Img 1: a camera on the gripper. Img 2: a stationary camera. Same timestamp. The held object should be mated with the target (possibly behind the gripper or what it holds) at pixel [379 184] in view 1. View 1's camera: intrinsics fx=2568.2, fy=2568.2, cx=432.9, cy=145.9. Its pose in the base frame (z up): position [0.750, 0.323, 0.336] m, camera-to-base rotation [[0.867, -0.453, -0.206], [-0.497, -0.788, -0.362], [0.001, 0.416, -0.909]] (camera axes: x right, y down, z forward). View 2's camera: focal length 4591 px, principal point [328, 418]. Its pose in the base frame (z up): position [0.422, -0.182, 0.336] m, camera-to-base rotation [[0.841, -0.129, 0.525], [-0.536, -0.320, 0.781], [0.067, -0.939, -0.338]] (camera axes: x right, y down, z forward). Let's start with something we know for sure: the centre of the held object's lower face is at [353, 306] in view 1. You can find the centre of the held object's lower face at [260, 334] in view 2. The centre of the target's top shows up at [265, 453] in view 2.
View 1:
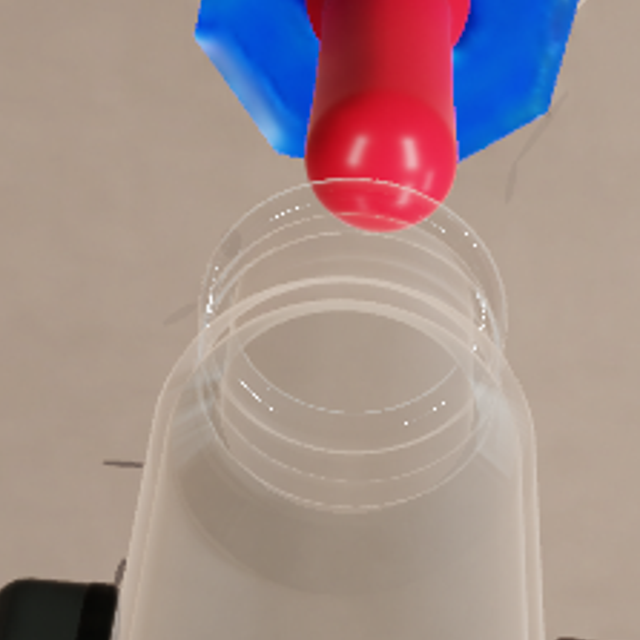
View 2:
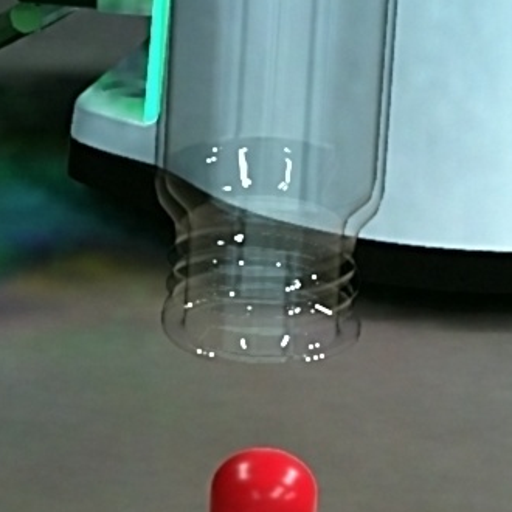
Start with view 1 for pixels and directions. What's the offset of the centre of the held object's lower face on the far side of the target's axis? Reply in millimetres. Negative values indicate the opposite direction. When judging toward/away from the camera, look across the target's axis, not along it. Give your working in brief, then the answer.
View 1: leading end at [353, 306], target at [379, 184]
View 2: leading end at [260, 334], target at [265, 453]
Let g be the gap along the axis, d the offset away from view 1's camera, and s the offset to the right in view 1
s ≈ -1.6 mm
In view 1 it looks 9.4 mm out along the axis: 0.43 g + 0.9 d + 0.01 s = 9.4
In view 2 it looks 13.9 mm out along the axis: 0.94 g - 0.35 d = 13.9
Solving: g = 15.9 mm, d = 2.9 mm
=> 2.9

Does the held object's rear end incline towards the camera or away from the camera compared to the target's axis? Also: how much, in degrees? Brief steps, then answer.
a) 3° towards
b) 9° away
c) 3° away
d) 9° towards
Leading end at [353, 306]
30 mm back along its center line: [336, 545]
If it were straight, that would be at [340, 523]
The difference has a component of 22.9 px away from the camera
At about 12.88 px/mm, that's 22.9 / 12.88 = 1.8 mm
Its rear end leans asin(1.8 / 30) = 3° that way, so its leading end points towards the camera
=> c
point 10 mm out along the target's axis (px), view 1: [377, 239]
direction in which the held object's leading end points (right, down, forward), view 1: [0.01, -0.47, 0.88]
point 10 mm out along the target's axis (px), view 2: [271, 374]
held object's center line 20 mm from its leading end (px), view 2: [269, 174]
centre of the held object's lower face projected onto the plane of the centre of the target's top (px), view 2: [252, 461]
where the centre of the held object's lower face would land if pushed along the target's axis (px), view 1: [358, 215]

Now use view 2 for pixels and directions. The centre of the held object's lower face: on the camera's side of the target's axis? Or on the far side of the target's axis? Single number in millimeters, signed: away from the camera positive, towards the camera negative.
-2.9

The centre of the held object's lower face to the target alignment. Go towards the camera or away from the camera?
away
